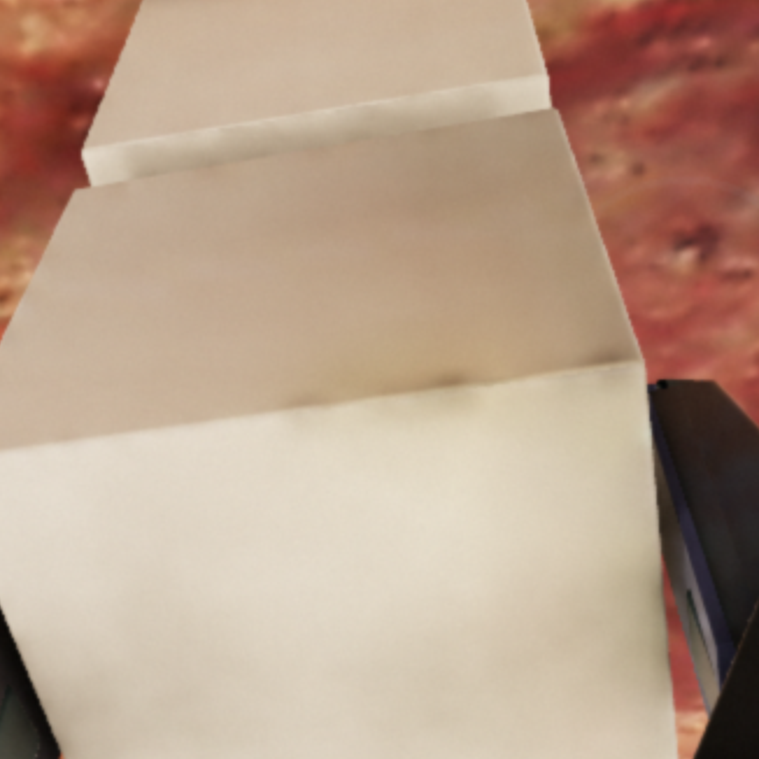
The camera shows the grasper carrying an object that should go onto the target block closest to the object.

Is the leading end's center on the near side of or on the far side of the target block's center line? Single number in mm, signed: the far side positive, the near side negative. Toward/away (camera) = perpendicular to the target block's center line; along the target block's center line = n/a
+1

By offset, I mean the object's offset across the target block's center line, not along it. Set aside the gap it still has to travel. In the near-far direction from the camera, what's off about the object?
It's too far from the camera.

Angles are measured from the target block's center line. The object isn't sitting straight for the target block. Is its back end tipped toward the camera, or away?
Toward

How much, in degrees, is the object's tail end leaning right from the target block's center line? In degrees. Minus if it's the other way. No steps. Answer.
-1

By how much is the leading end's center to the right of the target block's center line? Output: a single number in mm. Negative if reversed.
+1

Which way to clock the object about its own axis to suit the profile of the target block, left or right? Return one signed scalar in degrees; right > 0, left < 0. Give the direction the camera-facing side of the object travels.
+1
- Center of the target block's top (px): (348, 315)
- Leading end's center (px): (353, 355)
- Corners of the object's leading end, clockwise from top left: (73, 188), (558, 103), (601, 504), (189, 556)
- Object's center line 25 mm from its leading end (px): (348, 464)
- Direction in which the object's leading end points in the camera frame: [0.06, -0.52, 0.85]
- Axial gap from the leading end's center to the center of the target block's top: 8 mm
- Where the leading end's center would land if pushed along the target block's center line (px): (353, 322)
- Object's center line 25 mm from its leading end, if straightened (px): (352, 475)
